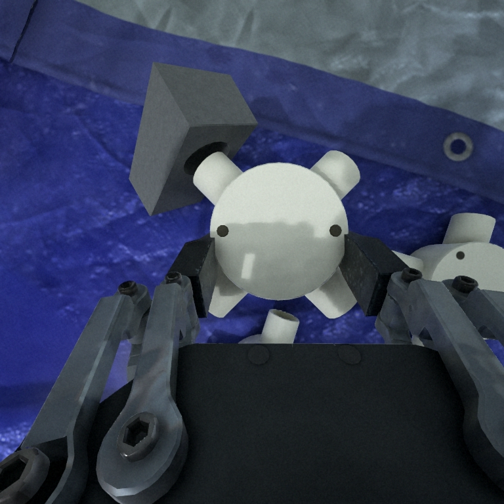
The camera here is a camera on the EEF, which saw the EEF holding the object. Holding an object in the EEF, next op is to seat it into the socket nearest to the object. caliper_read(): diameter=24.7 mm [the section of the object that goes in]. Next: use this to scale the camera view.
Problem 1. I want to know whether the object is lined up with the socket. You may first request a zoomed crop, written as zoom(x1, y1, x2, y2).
zoom(140, 150, 360, 370)
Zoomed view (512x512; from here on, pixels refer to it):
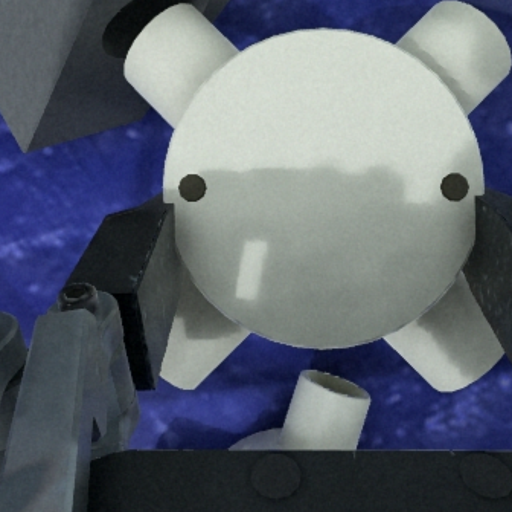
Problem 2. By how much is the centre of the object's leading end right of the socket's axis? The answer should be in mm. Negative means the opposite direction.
-2.0
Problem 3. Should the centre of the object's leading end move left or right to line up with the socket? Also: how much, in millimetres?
2.0 mm right
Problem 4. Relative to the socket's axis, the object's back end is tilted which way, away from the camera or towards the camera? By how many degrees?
0.8° towards
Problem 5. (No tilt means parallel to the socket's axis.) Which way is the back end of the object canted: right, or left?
It's canted right.
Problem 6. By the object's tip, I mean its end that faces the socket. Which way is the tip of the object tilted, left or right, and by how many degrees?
Left, 15.4 degrees
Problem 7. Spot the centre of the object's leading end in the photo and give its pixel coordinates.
(159, 43)
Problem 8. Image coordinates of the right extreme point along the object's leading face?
(194, 8)
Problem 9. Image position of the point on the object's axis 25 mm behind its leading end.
(230, 113)
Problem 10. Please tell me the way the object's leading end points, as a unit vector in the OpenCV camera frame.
[-0.71, -0.71, 0.03]
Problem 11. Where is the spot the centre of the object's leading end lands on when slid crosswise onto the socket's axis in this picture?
(166, 39)
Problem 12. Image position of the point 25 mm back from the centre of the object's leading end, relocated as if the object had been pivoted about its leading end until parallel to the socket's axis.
(209, 130)
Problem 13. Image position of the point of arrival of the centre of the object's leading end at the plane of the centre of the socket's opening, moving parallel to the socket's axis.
(150, 26)
